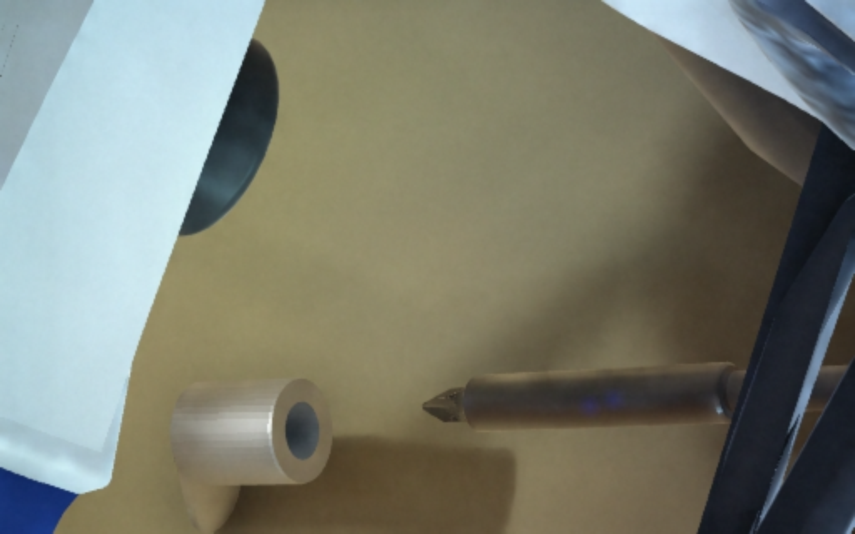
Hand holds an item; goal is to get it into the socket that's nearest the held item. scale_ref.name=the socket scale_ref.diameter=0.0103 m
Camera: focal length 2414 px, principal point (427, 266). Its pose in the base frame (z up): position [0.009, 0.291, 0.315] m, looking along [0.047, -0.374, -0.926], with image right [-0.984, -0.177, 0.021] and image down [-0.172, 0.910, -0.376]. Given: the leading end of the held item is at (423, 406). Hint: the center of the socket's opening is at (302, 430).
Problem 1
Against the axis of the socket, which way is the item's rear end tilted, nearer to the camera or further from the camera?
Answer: nearer

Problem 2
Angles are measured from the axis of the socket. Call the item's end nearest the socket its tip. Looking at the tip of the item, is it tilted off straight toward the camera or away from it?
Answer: Away

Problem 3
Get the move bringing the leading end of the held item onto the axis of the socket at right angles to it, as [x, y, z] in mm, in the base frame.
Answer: [-4.1, 0.8, -6.4]

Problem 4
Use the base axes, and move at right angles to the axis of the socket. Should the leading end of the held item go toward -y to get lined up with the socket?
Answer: no

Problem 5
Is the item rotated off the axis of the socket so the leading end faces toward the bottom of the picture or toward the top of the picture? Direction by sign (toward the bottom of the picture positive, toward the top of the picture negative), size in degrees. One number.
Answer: 1

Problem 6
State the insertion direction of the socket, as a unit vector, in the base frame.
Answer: [0.84, 0.00, -0.54]

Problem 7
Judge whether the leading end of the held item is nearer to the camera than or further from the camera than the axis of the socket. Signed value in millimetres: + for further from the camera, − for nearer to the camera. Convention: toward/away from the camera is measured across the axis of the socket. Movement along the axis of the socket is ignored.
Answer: -7

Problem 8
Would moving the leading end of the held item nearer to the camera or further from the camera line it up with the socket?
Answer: further

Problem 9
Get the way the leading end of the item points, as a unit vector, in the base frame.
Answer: [0.80, -0.02, -0.60]
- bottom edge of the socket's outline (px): (303, 460)
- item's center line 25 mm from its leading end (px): (547, 400)
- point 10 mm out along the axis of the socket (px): (349, 429)
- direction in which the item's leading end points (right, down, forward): [-0.80, 0.07, 0.60]
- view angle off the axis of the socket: 54 degrees
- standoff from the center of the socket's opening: 30 mm
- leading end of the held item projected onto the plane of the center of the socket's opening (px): (279, 410)
